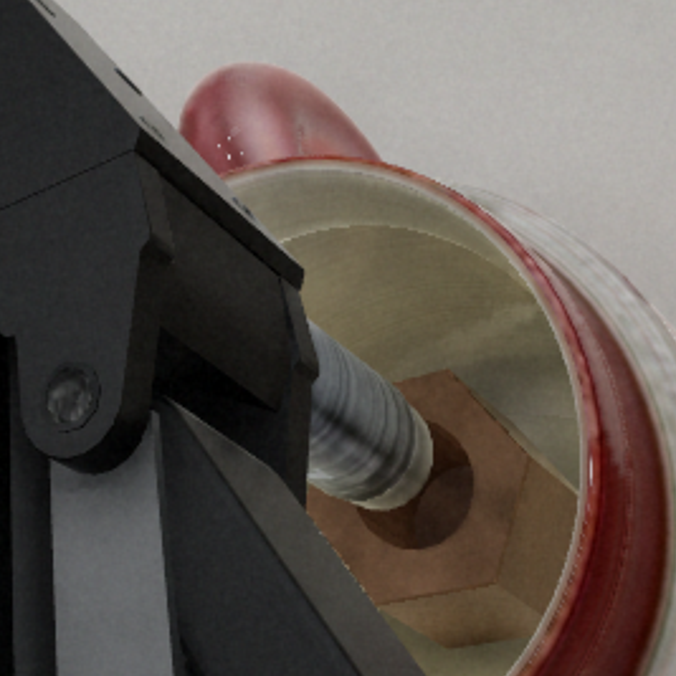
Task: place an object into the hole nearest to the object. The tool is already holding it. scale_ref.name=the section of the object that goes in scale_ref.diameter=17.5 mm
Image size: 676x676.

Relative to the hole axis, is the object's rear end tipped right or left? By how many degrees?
1 degree right
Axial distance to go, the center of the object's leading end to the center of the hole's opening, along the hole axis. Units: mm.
23 mm
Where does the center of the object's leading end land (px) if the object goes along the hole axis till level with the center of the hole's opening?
(452, 505)
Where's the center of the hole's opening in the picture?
(411, 482)
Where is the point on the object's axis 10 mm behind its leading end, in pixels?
(353, 433)
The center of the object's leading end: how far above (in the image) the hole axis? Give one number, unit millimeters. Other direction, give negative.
-5
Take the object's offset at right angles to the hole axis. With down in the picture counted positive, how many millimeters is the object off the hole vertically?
5 mm
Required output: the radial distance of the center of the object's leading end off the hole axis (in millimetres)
7
